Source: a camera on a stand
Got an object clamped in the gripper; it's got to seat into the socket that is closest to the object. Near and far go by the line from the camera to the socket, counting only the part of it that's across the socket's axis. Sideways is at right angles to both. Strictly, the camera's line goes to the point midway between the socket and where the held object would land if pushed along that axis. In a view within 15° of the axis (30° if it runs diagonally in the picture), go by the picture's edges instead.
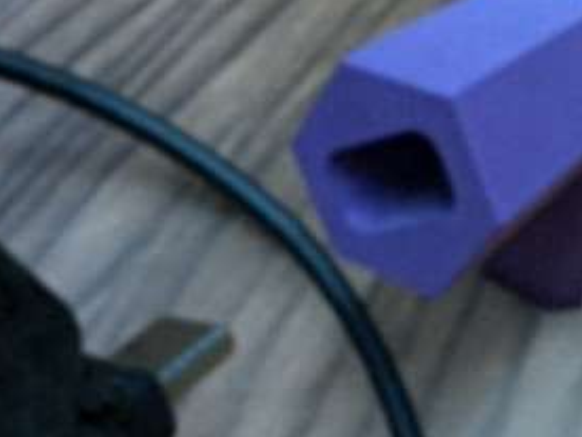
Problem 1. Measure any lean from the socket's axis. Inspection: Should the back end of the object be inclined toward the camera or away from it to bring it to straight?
The back end should be inclined 4.5° toward the camera.
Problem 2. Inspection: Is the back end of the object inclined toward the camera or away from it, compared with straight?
The back end is inclined 4.5° away from the camera.
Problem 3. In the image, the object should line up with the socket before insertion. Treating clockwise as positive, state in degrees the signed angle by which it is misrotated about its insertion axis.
+11.2°
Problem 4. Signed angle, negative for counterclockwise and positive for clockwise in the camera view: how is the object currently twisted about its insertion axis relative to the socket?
11.2°
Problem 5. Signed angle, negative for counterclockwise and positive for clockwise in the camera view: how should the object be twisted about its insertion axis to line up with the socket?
-11.2°
